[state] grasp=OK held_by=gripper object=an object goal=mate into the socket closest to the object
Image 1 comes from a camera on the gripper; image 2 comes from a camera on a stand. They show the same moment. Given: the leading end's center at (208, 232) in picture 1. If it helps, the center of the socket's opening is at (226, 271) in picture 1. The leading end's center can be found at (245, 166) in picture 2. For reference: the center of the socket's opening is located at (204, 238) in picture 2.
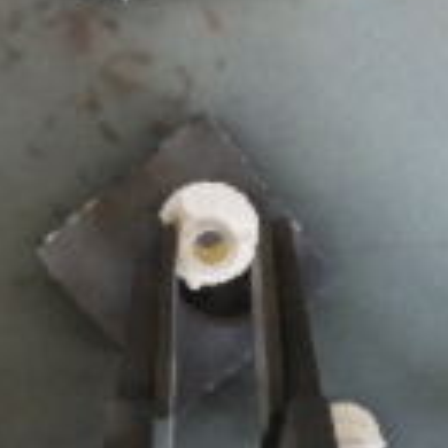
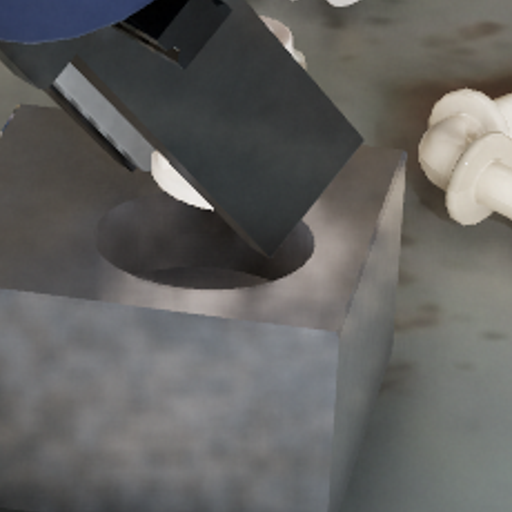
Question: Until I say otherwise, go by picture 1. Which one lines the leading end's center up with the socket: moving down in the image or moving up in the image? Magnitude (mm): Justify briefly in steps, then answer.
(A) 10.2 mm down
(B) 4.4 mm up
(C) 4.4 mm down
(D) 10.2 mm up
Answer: Leading end at (208, 232), socket at (226, 271)
Gap along the axis ≈ 5.4 mm
Pushed straight in, it lands at (208, 230)
Its miss has a component of 41.6 px up in the image
Scale that way ≈ 4.07 px/mm
Offset = 41.6 / 4.07 = 10.2 mm
Answer: A

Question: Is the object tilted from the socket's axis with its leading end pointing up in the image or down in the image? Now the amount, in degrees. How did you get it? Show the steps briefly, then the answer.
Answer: Leading end at (208, 232)
10 mm back along its center line: (209, 240)
If it were straight, that would be at (209, 236)
The difference has a component of 4.3 px down in the image
At about 4.49 px/mm, that's 4.3 / 4.49 = 1.0 mm
Its back end leans asin(1.0 / 10) = 6° that way, so its leading end points up in the image
Answer: Up, 6°
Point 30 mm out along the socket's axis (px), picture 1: (232, 292)
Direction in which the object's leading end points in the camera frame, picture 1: [-0.14, -0.25, 0.96]
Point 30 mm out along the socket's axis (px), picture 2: (213, 17)
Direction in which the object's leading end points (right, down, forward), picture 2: [0.03, 0.85, 0.53]
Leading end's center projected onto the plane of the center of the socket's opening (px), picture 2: (244, 204)
